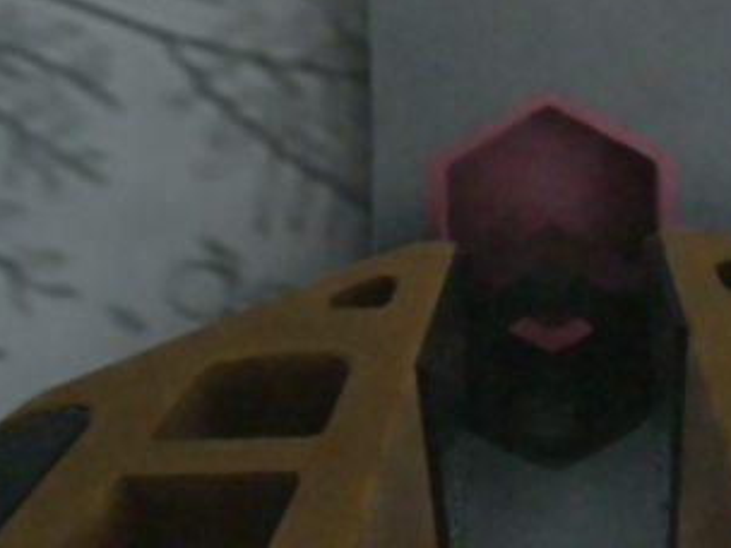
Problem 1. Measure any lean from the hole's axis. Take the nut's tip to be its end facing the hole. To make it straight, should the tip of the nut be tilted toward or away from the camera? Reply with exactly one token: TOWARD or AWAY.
AWAY
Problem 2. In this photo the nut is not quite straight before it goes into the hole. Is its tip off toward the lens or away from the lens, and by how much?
Toward the lens, 6.8°
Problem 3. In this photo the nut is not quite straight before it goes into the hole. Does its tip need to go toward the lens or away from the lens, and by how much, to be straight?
Away from the lens, 6.8°
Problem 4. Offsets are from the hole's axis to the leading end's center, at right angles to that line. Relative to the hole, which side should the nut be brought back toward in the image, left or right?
Left
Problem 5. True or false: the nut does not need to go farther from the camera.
True
